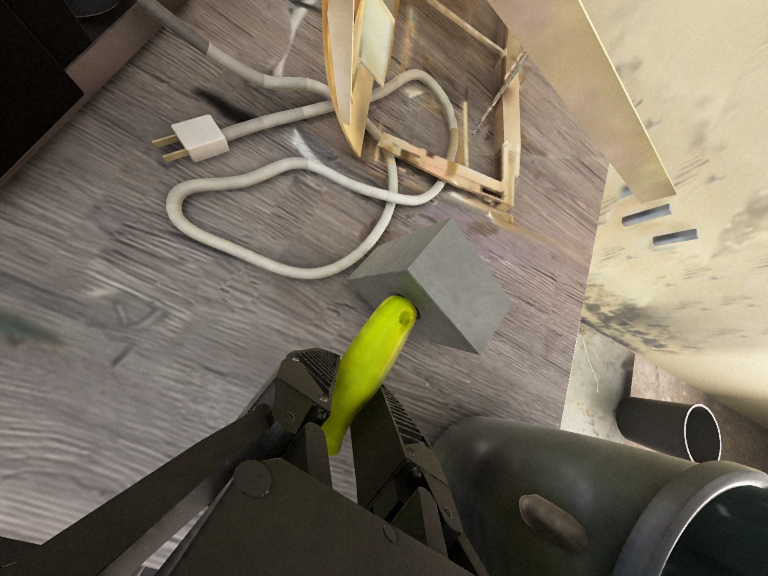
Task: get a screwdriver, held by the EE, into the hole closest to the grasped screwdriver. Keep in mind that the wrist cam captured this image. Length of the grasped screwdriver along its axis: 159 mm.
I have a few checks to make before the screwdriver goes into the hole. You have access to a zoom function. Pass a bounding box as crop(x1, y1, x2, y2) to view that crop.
crop(290, 260, 480, 450)
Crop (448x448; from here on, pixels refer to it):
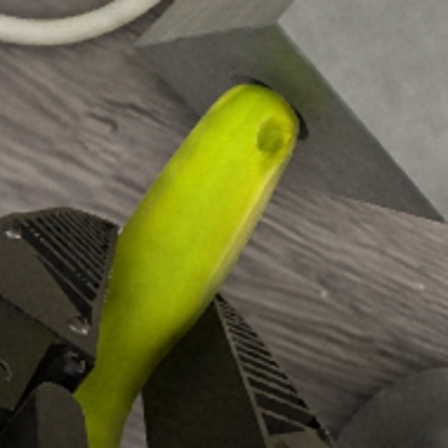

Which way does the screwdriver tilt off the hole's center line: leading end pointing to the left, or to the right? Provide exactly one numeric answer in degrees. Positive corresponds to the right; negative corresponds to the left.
-6

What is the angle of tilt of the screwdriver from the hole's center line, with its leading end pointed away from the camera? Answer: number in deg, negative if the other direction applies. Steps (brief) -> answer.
If it were straight, the screwdriver would be seen about 70° from end-on
It's seen about 72° from end-on
Its tail end leans 72 - 70 = 2° further from the camera, so its leading end points nearer to the camera
So: -2

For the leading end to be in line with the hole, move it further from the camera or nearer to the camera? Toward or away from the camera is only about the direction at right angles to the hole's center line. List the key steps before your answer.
Leading end at [273, 96], hole at [268, 108]
Gap along the axis ≈ 0.7 mm
Pushed straight in, it lands at [274, 94]
Its miss has a component of 14.4 px nearer to the camera
Scale that way ≈ 1.28 px/mm
Offset = 14.4 / 1.28 = 11.2 mm
So: further
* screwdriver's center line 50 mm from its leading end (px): [163, 268]
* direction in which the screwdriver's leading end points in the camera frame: [0.54, -0.79, 0.31]
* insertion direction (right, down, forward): [0.62, -0.71, 0.33]
